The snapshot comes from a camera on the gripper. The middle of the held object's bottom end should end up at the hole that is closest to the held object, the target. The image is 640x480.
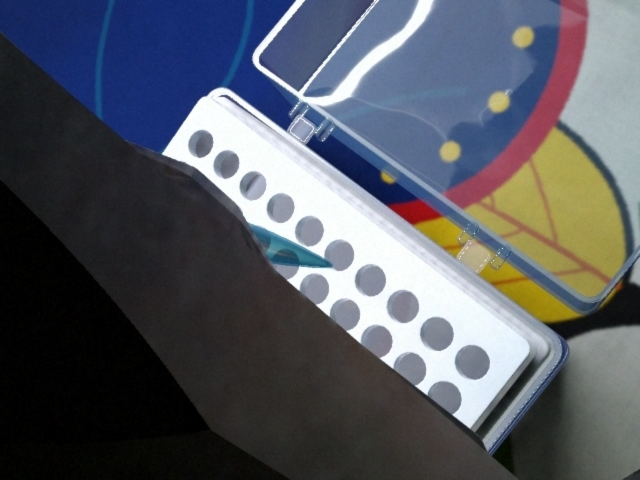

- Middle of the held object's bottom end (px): (330, 265)
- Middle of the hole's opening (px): (339, 255)
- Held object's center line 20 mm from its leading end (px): (298, 256)
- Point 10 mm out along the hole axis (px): (324, 250)
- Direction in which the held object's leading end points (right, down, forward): [0.37, 0.13, 0.92]
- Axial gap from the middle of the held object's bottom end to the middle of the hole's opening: 2 mm
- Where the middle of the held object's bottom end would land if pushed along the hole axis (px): (333, 266)
